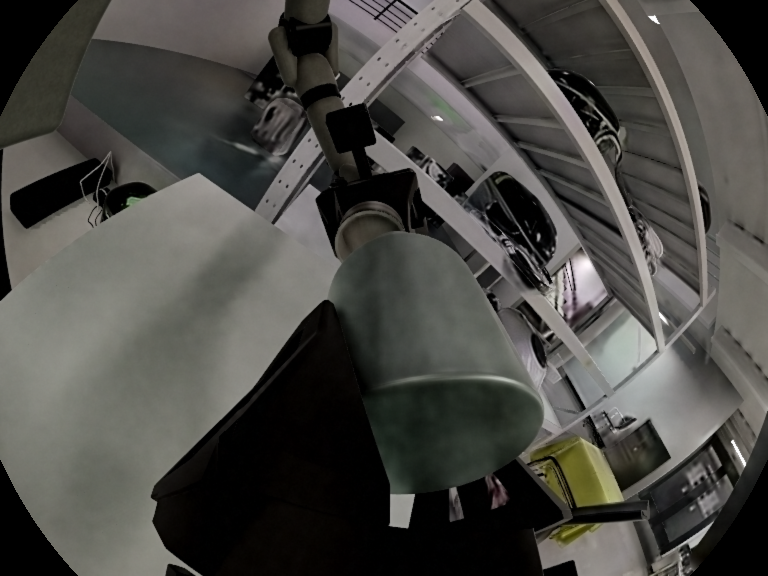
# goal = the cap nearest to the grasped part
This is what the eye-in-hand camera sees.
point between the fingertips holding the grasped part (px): (391, 362)
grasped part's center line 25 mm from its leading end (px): (399, 283)
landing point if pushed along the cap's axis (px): (394, 245)
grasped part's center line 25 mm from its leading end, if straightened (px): (398, 283)
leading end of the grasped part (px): (396, 263)
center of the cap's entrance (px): (371, 245)
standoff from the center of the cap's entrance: 27.8 mm
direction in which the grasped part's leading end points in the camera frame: [-0.03, -0.51, 0.86]
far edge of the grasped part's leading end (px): (396, 291)
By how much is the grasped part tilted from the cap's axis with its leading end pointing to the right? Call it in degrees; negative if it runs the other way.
-1
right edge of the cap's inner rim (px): (404, 244)
